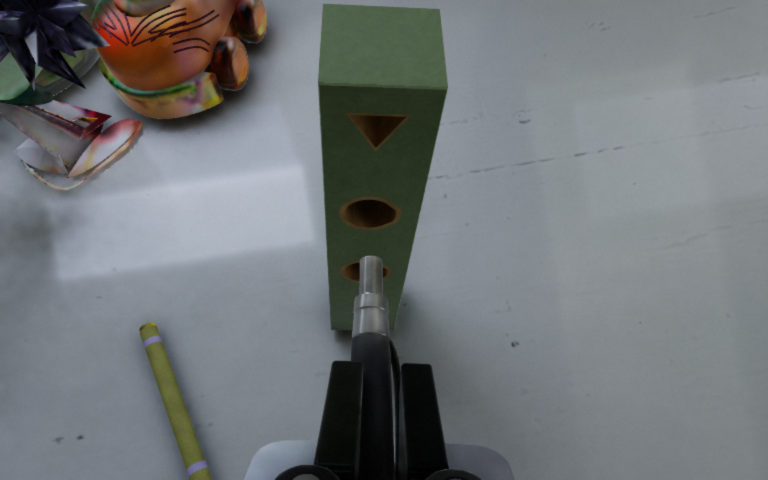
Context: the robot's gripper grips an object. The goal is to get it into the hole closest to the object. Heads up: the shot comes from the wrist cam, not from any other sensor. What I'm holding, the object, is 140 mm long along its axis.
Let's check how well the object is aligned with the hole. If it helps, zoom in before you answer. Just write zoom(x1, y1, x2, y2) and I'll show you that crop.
zoom(220, 100, 580, 460)
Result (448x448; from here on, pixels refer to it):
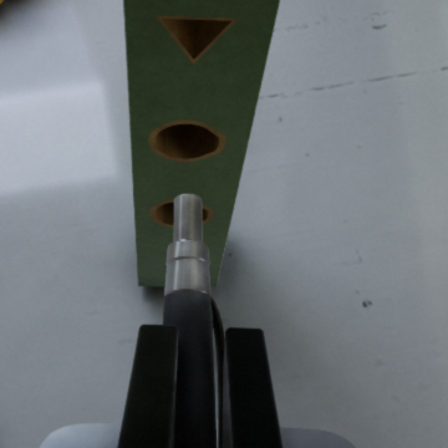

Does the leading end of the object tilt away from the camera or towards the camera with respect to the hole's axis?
towards

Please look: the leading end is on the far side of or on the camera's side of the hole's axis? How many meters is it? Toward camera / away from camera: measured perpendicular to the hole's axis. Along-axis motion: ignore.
camera's side, 0.0108 m

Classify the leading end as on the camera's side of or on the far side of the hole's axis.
camera's side

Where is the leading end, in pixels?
[188, 198]

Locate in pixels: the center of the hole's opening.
[187, 142]

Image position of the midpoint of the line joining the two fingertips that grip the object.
[199, 377]

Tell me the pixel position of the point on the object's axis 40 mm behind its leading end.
[187, 388]

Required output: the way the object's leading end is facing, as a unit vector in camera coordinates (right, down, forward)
[-0.01, -0.89, 0.46]

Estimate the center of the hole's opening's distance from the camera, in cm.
16.7 cm

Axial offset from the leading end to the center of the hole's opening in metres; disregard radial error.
0.0219 m

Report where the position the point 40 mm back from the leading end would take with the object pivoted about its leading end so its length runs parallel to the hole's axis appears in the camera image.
[189, 386]

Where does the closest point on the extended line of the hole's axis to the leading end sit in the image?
[187, 221]

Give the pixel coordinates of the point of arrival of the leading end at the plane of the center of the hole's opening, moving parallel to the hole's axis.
[187, 116]
